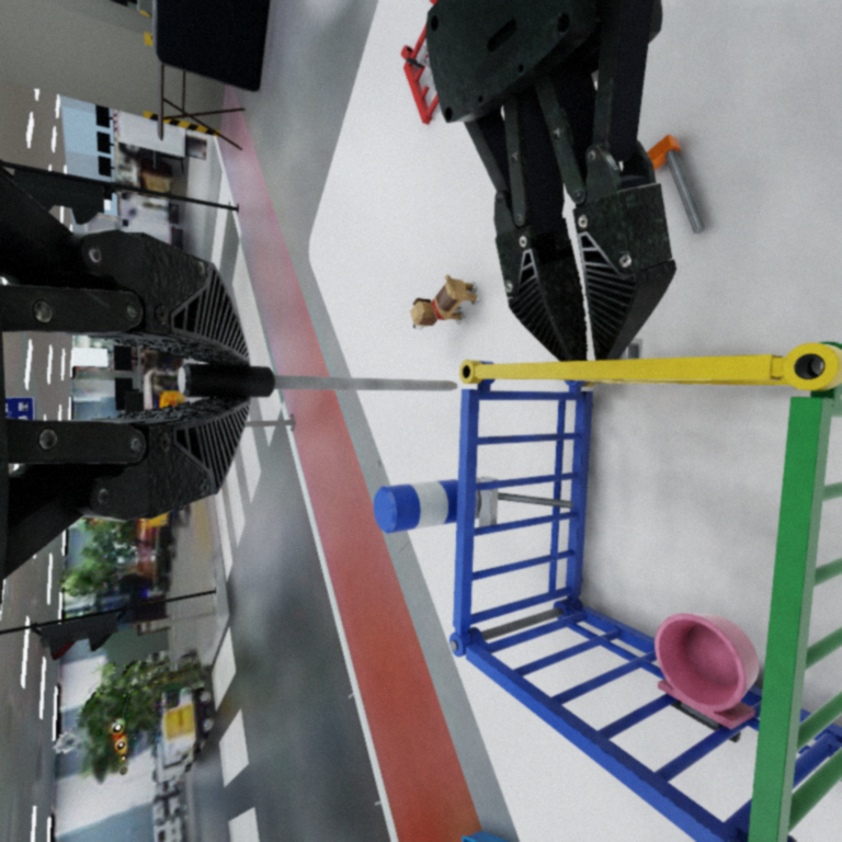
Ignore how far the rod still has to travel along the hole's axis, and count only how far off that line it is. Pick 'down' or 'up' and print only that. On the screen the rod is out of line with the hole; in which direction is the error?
down
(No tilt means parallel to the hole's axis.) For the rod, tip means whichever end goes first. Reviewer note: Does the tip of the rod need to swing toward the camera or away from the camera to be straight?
The tip needs to swing 9° toward the camera.
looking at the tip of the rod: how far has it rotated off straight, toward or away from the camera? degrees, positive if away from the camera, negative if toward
+9°
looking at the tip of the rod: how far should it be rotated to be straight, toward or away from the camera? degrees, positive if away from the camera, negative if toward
-9°
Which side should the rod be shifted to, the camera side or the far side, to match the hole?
The far side, 1.7 mm.
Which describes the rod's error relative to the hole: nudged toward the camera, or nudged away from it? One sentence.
It's nudged toward the camera.
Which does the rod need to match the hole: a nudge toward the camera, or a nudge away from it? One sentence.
It needs a nudge away from the camera.
